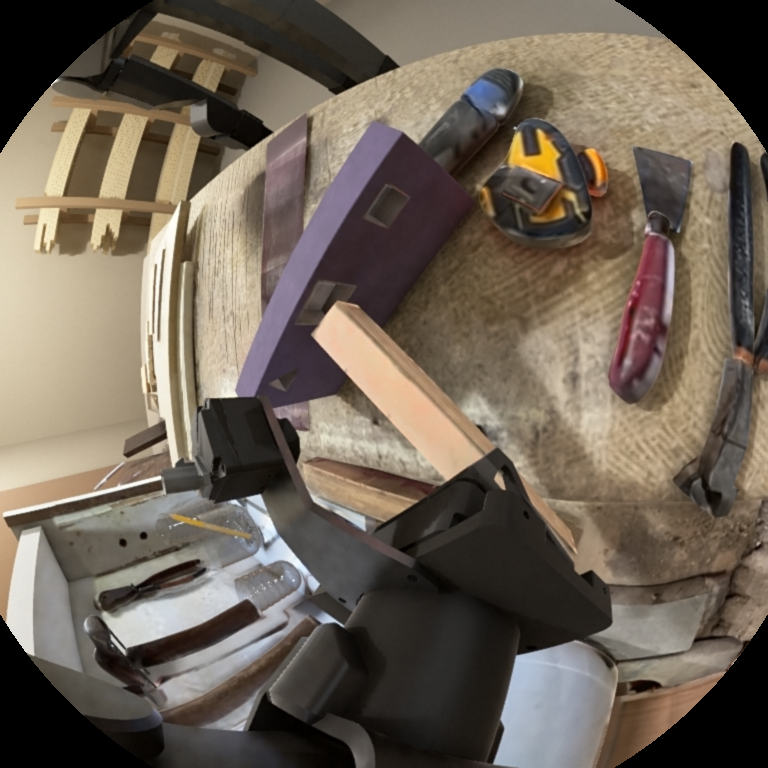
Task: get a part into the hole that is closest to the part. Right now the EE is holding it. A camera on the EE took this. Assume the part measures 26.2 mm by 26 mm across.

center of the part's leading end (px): [334, 319]
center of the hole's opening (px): [326, 304]
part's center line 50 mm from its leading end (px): [390, 377]
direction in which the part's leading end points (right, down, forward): [-0.68, -0.72, 0.16]
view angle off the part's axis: 66°
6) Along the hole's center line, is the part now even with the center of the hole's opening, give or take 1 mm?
no
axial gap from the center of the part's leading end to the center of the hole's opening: 13.2 mm
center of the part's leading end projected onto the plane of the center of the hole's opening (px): [323, 306]
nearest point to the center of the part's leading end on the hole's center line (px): [337, 317]
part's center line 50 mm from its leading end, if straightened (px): [384, 377]
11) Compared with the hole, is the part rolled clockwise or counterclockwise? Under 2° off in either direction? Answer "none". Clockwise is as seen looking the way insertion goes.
clockwise
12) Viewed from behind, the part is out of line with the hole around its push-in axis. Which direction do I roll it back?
Counterclockwise
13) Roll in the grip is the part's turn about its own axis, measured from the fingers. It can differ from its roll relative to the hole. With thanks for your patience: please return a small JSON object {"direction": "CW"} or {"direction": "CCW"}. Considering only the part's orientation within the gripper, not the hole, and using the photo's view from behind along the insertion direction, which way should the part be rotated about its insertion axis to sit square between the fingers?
{"direction": "CCW"}
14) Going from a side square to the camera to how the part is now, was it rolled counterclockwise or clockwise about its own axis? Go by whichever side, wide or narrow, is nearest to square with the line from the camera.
counterclockwise
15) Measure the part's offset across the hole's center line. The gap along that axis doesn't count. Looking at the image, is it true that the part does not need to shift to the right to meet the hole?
No
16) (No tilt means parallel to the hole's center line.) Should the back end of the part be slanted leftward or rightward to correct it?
It should be slanted leftward.
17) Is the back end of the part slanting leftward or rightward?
It slants rightward.
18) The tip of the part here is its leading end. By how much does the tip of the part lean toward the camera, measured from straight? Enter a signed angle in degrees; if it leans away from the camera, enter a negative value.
10°
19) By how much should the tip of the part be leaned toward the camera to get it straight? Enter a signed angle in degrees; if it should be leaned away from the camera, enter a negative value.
-10°
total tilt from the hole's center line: 11°
